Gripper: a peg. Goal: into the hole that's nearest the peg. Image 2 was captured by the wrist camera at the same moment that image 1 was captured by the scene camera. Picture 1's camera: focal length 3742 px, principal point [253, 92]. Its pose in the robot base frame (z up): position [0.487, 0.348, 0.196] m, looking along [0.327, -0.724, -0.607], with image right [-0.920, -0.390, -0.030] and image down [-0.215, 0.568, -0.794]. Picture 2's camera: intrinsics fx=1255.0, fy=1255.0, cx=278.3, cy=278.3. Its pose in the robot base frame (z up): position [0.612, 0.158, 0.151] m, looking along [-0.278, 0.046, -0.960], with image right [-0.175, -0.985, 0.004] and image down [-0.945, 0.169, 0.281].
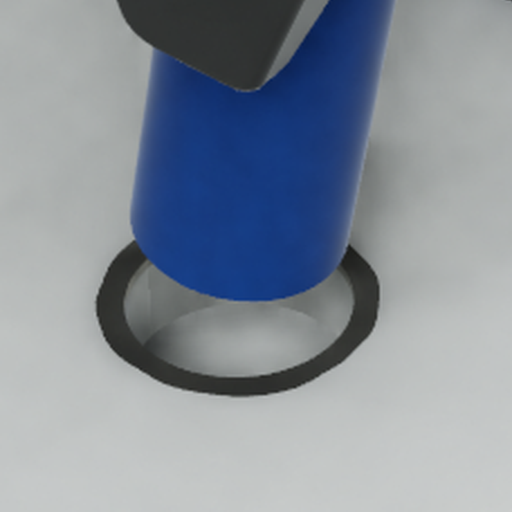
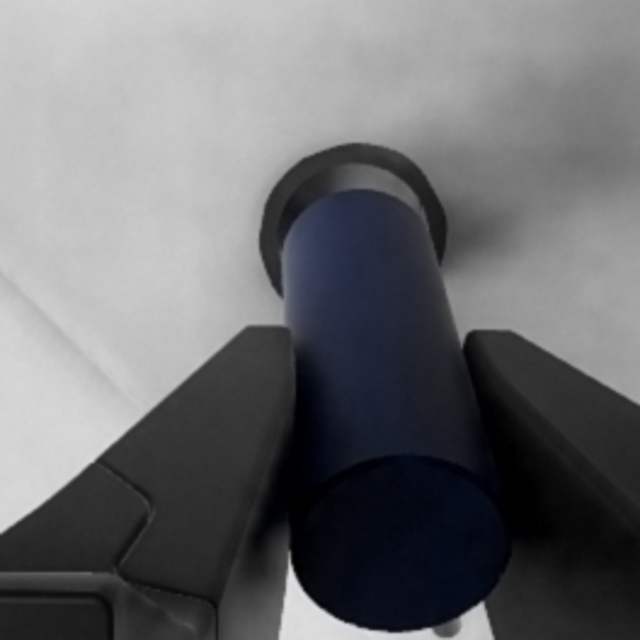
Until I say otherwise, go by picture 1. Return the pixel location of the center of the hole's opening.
[238, 300]

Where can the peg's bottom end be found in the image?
[238, 226]

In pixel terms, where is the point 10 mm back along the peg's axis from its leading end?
[255, 128]

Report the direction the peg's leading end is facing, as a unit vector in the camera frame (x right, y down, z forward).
[-0.12, 0.73, 0.67]

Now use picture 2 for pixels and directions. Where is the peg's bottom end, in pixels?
[357, 257]

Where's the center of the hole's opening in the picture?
[352, 238]

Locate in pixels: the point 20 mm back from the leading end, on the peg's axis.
[371, 350]

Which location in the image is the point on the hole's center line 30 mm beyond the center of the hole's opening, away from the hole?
[372, 322]

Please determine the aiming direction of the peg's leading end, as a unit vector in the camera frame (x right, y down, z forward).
[-0.01, -0.45, 0.89]

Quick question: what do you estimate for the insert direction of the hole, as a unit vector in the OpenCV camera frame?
[0.00, -0.28, 0.96]

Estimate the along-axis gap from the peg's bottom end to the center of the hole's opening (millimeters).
7.1

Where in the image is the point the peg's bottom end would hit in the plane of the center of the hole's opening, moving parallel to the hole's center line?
[353, 240]

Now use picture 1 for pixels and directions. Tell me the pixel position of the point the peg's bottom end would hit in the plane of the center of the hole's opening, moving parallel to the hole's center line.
[241, 300]

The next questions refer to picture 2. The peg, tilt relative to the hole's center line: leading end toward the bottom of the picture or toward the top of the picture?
Up

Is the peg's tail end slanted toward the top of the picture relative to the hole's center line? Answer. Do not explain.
No

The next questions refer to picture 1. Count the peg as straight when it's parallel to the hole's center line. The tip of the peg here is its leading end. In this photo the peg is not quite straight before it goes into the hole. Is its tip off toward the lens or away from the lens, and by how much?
Away from the lens, 6°

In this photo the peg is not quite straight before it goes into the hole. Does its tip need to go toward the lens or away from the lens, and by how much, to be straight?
Toward the lens, 6°
